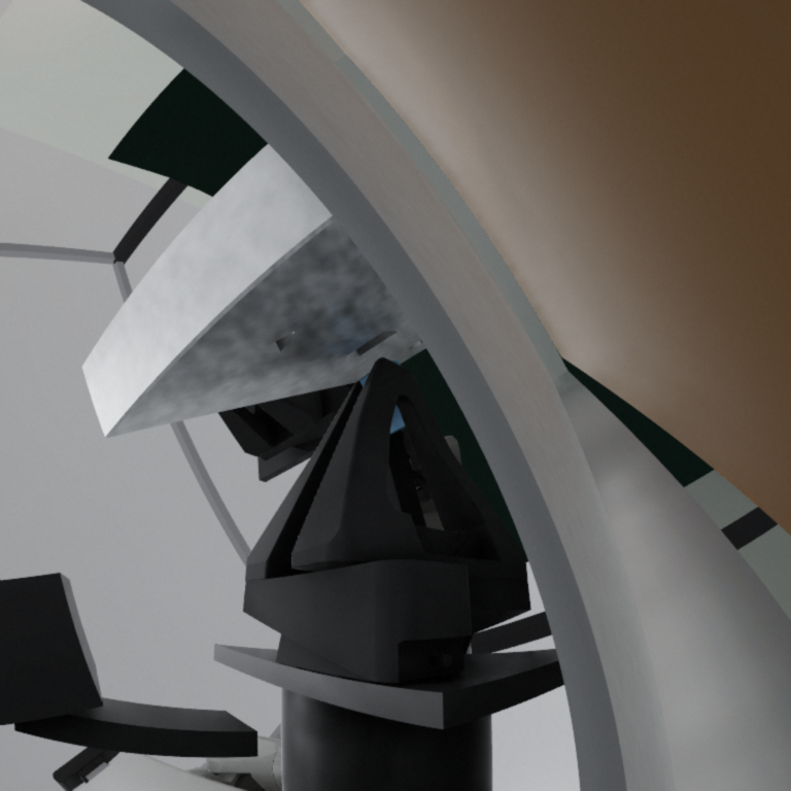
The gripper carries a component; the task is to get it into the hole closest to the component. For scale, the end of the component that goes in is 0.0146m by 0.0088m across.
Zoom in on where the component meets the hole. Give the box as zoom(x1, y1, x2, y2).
zoom(310, 300, 420, 410)
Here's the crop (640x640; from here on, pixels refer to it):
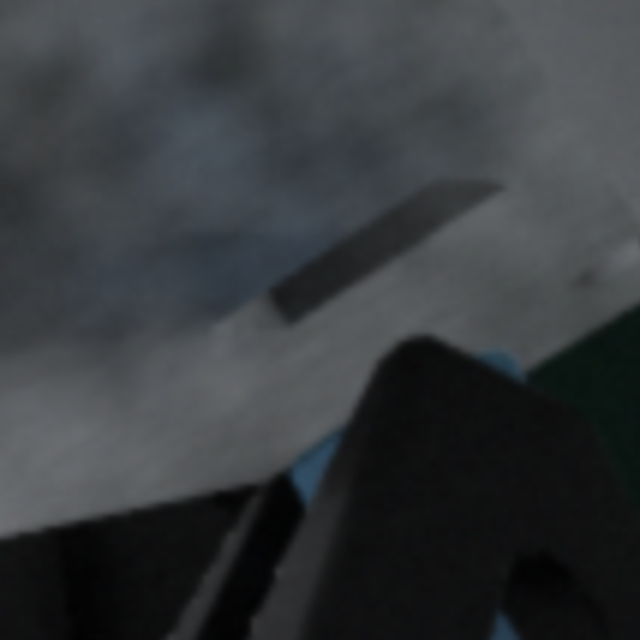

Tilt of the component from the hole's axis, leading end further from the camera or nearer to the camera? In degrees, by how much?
1.0 degrees further

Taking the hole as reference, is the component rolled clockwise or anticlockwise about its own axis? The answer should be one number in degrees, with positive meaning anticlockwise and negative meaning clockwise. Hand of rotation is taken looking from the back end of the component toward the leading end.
8.4

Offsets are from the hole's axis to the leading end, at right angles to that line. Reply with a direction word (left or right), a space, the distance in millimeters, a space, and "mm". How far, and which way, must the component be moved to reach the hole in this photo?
right 2.6 mm

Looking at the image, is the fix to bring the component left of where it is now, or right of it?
The fix is to bring it right.

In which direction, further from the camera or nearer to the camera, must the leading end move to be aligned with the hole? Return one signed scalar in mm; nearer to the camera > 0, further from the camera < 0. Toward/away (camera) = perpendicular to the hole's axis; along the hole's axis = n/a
0.6

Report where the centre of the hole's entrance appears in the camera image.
(358, 257)

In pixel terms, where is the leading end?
(389, 400)

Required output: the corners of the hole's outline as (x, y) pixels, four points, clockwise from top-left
(201, 334), (438, 178), (510, 184), (287, 327)

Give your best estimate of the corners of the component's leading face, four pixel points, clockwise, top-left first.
(272, 464), (439, 351), (506, 337), (344, 445)

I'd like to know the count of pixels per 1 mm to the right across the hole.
15.7

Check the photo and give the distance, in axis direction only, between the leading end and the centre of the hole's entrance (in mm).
9.0

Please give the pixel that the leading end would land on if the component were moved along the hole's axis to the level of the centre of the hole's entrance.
(323, 278)

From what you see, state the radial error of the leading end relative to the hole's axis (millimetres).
2.7
